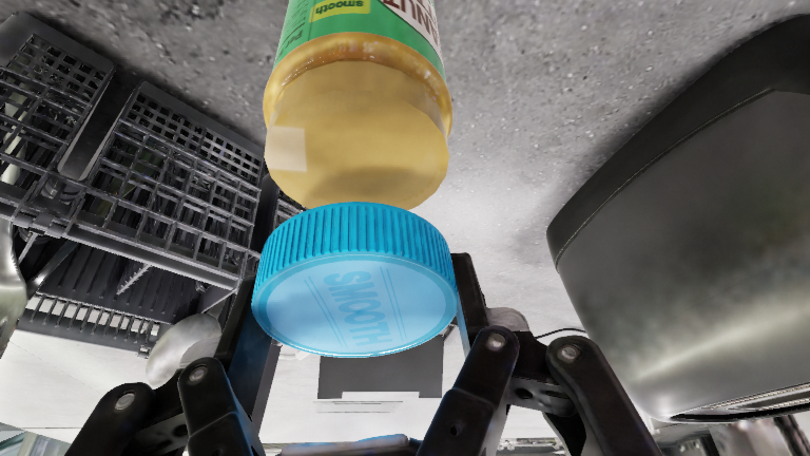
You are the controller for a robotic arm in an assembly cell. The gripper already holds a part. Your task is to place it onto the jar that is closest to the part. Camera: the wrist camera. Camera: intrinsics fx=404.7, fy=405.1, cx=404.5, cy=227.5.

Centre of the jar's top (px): (358, 166)
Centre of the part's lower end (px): (358, 267)
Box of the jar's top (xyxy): [263, 89, 449, 220]
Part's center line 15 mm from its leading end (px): (358, 301)
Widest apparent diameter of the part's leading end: 189 px
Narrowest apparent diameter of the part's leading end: 113 px
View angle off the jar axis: 47°
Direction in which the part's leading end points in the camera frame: [-0.07, -0.75, 0.66]

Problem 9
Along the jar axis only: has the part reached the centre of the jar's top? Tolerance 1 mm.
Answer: No
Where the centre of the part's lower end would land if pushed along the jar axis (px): (359, 213)
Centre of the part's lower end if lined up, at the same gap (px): (356, 225)

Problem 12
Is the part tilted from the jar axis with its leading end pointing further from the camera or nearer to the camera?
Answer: Further

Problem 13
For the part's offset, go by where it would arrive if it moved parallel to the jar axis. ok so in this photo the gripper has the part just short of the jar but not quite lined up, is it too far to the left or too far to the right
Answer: too far to the right

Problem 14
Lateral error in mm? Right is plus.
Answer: 1.0 mm

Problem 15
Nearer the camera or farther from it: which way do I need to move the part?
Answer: Nearer the camera.

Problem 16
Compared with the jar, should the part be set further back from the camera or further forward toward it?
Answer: Further forward

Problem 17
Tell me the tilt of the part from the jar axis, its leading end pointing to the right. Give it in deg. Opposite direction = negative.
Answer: -1
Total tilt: 7°
